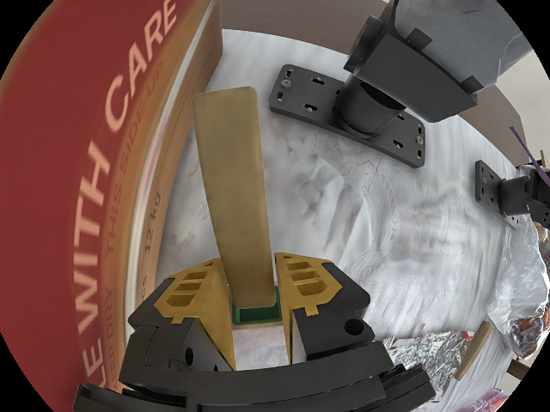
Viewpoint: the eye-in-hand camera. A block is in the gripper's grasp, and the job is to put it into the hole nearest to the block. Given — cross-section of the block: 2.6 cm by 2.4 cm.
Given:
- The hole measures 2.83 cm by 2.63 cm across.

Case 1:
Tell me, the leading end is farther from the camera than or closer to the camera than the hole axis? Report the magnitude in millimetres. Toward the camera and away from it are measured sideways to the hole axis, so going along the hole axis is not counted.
farther, 4 mm

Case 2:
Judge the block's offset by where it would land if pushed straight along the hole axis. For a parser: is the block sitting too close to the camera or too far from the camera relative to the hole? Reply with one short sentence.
It is too far from the camera.

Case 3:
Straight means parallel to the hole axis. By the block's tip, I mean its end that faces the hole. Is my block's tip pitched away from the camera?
No.

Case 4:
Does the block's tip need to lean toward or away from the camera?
It needs to lean away from the camera.

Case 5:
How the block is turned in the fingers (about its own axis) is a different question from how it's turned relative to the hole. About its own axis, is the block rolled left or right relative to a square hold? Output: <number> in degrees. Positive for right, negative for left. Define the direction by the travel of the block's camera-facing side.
-2

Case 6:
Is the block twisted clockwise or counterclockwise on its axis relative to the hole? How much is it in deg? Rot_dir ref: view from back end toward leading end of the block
clockwise, 2 degrees

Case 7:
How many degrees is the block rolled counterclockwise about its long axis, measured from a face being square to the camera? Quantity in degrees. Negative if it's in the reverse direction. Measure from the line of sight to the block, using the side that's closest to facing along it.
-7

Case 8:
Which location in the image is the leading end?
(255, 295)

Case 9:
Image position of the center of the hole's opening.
(257, 304)

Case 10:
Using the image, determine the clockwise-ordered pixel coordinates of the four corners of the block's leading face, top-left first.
(237, 284), (272, 281), (275, 307), (236, 310)

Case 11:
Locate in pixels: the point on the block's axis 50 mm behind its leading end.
(243, 231)

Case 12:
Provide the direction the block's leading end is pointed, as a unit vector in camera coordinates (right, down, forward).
[0.07, 0.90, 0.42]

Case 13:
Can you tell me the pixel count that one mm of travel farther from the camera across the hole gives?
1.2

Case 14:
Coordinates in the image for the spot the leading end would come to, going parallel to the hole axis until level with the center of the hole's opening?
(256, 300)

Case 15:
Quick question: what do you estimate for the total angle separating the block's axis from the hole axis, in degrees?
2 degrees
